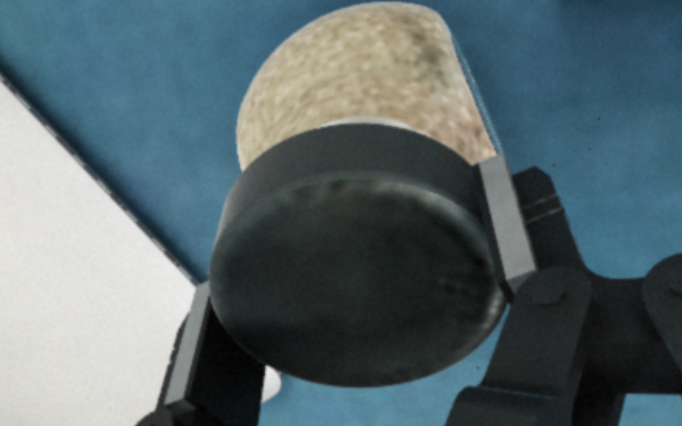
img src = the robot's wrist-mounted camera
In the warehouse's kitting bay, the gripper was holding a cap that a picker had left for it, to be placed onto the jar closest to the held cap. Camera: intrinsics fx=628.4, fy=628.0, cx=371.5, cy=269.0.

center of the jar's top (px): [368, 222]
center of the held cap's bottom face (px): [360, 243]
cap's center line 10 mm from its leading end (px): [360, 272]
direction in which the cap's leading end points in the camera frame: [-0.01, -0.69, 0.72]
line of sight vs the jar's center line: 22.5 degrees
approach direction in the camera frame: [0.12, -0.43, 0.90]
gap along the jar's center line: 13.5 mm
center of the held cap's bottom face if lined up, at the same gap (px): [361, 242]

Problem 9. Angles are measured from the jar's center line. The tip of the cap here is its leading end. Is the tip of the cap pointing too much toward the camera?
Yes

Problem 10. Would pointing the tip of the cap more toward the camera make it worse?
Yes

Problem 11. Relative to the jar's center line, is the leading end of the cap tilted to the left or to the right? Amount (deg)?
12.3 degrees left

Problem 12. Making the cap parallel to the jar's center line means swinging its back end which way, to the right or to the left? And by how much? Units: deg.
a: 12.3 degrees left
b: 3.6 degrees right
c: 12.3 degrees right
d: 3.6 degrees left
a

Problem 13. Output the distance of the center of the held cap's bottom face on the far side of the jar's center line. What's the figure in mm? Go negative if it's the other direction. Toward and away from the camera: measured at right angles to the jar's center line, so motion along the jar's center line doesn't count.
0.3

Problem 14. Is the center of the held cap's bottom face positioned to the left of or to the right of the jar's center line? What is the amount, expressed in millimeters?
0.1 mm left

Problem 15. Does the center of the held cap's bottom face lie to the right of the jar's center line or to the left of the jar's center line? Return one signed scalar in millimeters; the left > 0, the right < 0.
0.1
